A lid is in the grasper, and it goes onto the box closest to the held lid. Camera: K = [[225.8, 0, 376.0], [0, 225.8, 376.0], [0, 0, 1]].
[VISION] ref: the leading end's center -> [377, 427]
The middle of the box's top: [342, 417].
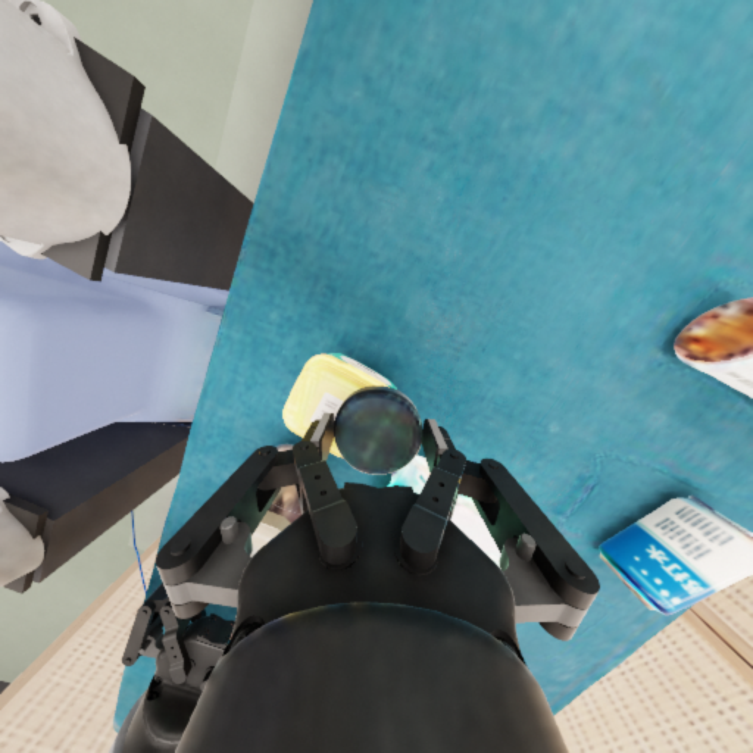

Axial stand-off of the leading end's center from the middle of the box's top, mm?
2.0 mm

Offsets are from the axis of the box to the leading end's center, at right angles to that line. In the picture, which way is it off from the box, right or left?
right

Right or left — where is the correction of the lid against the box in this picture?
Left

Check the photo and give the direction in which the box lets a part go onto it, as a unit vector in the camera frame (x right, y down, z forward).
[0.03, -0.26, 0.96]

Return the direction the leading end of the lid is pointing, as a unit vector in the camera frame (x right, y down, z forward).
[0.02, -0.24, 0.97]

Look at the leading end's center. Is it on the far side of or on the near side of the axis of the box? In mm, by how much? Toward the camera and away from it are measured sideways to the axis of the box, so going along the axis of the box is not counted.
far side, 0.9 mm

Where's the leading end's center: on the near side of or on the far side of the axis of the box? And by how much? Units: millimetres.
far side, 0.9 mm

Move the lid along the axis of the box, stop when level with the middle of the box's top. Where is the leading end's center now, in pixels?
[377, 425]

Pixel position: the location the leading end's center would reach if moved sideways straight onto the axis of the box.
[342, 418]

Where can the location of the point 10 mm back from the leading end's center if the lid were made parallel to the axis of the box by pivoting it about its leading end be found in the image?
[377, 433]

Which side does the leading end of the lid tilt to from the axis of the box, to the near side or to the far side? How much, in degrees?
far side, 1 deg

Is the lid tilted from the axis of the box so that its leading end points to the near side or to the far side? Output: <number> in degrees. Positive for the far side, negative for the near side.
1
